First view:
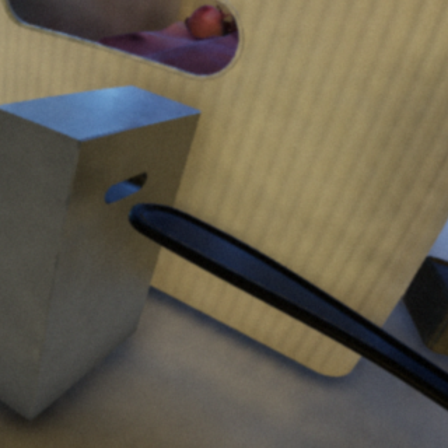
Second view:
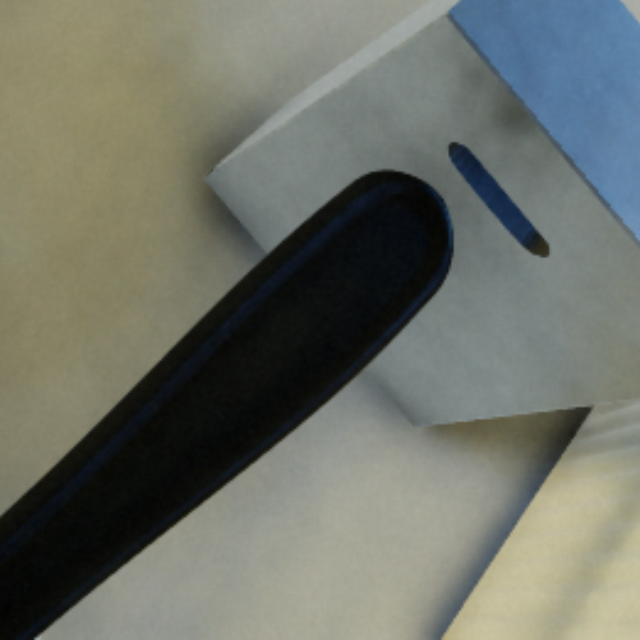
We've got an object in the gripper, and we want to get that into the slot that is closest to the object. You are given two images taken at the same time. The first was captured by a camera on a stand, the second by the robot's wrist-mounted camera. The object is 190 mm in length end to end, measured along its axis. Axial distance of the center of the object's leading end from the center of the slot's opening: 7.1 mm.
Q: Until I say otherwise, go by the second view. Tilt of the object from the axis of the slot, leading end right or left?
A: right
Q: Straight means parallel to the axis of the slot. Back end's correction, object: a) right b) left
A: a
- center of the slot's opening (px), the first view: [126, 188]
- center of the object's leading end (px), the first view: [135, 208]
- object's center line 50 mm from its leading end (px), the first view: [307, 307]
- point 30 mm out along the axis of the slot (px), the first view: [225, 234]
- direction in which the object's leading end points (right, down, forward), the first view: [-0.79, -0.50, 0.36]
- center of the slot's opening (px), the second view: [497, 200]
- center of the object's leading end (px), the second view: [436, 196]
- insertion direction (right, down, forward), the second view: [0.63, -0.55, 0.55]
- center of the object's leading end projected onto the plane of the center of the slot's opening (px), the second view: [463, 167]
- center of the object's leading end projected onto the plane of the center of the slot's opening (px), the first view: [112, 197]
